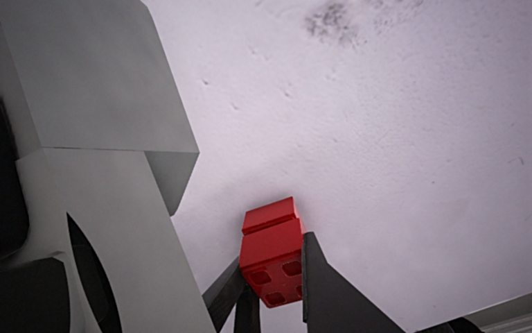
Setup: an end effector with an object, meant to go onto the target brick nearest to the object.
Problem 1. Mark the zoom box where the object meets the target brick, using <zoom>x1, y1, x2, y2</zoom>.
<zoom>200, 180, 340, 320</zoom>
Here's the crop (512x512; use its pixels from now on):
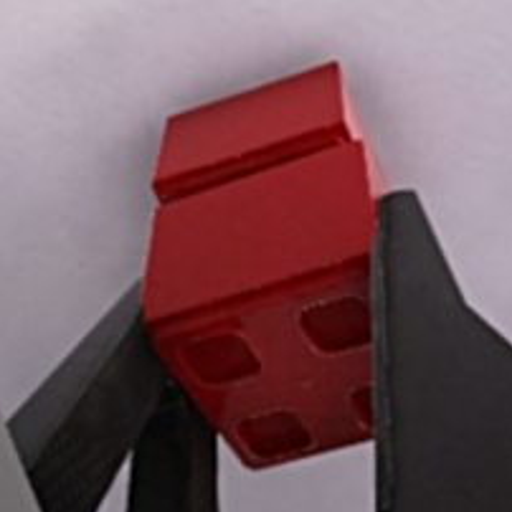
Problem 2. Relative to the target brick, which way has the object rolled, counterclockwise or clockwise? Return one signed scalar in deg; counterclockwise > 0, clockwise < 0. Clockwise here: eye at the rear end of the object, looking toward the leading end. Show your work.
Across its leading end, its midline runs from (201, 280) to (403, 216)
Matched to the target brick, that would run from (199, 277) to (405, 220)
So it's rolled about 3° counterclockwise
Answer: 3
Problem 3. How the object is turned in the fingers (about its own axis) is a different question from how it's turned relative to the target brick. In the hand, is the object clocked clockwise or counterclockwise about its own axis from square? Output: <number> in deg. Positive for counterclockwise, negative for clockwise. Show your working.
Across its leading end, its midline runs from (201, 280) to (403, 216)
Square in the fingers, that would run from (200, 278) to (405, 219)
So it's rolled about 2° counterclockwise
Answer: 2
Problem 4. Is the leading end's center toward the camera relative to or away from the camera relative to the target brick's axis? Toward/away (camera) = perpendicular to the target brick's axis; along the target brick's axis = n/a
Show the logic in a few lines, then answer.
Leading end at (300, 249), target brick at (282, 242)
Gap along the axis ≈ 6.7 mm
Pushed straight on, it lands at (299, 220)
Its miss has a component of 22.8 px toward the camera
Scale that way ≈ 5.59 px/mm
Offset = 22.8 / 5.59 = 4.1 mm
Answer: toward
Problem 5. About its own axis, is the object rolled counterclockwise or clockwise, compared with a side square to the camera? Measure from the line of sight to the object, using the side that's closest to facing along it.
counterclockwise
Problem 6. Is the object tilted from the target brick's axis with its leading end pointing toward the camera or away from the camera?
toward
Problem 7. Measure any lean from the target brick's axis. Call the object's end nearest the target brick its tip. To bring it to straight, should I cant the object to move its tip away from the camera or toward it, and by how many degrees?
Tip away from the camera, 8°
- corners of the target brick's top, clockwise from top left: (157, 194), (340, 136), (404, 289), (231, 339)
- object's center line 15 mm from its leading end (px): (303, 340)
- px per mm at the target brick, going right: 6.7
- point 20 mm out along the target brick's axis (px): (282, 342)
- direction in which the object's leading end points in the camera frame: [0.03, -0.48, 0.88]
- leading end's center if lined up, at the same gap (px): (282, 273)
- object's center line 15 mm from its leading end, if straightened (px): (301, 327)
